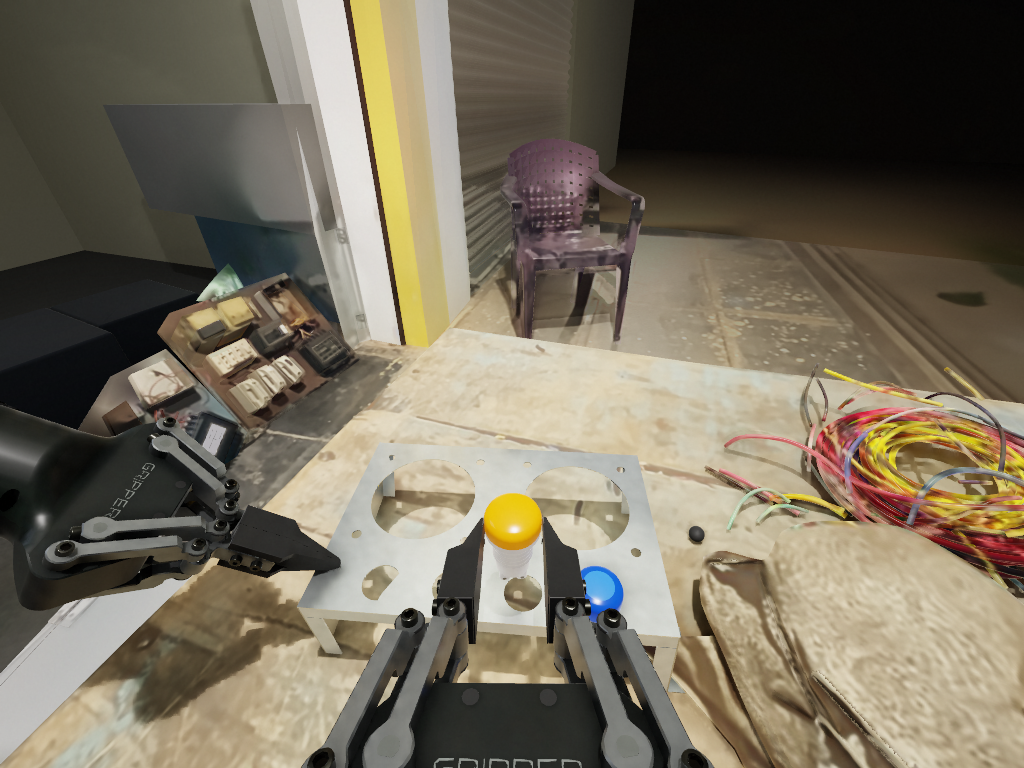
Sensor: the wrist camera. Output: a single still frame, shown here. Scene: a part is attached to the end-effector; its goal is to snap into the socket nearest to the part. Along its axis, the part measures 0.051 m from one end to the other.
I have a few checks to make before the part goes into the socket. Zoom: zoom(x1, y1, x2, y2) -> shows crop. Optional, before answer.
zoom(410, 500, 580, 670)
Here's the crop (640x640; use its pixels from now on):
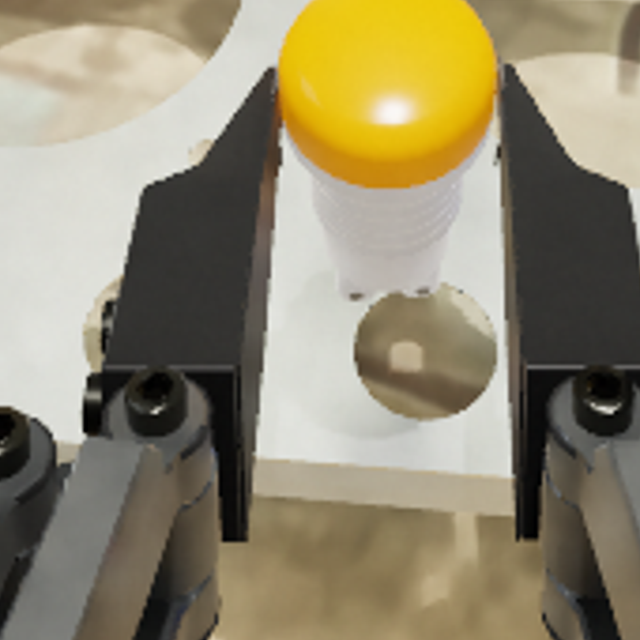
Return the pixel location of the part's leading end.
[386, 265]
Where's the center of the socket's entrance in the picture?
[425, 348]
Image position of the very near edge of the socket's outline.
[426, 421]
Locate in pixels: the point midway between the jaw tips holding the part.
[386, 70]
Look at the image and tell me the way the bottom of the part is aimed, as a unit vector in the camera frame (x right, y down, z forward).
[0.00, 0.80, 0.60]
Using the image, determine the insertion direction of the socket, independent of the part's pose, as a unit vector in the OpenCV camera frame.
[0.01, 0.83, 0.56]
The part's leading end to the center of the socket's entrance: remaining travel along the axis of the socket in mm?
21 mm
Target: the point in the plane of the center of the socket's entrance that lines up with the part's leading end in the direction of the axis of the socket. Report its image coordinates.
[386, 348]
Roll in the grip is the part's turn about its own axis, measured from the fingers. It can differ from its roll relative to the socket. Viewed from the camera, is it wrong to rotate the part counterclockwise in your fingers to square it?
Yes
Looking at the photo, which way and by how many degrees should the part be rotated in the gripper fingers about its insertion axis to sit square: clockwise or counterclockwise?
clockwise, 5°
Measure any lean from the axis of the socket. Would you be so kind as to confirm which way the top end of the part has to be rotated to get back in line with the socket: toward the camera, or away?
Away
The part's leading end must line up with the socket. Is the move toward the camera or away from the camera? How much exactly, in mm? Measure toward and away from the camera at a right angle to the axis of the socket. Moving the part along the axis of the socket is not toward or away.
0 mm
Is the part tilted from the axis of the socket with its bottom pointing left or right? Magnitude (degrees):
0°
